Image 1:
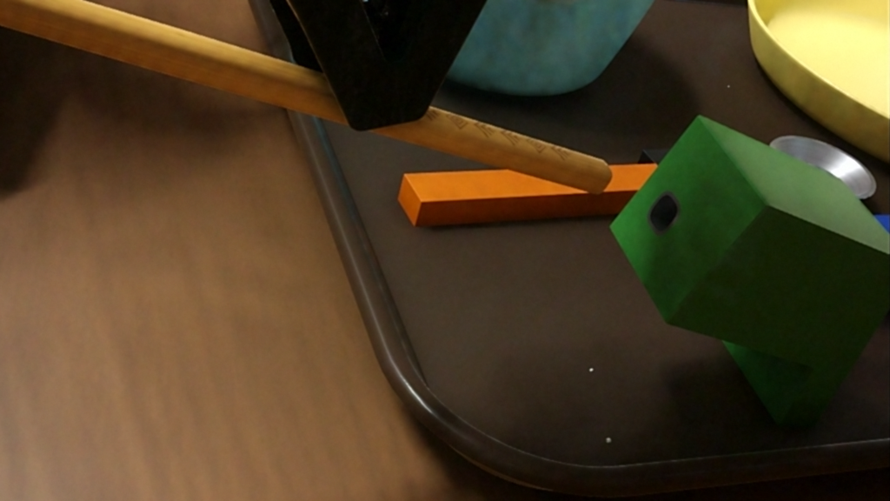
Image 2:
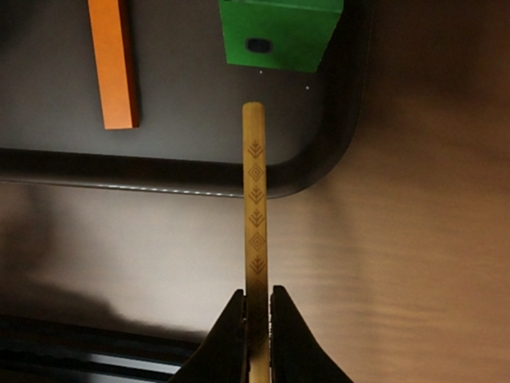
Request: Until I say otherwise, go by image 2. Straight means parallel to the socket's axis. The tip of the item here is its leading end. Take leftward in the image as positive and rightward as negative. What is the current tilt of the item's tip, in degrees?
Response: 6.9°
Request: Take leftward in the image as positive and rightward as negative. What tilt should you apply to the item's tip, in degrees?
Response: -6.9°
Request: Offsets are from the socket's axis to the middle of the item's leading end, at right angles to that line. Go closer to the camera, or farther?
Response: Farther.
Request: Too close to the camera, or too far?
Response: Too close.
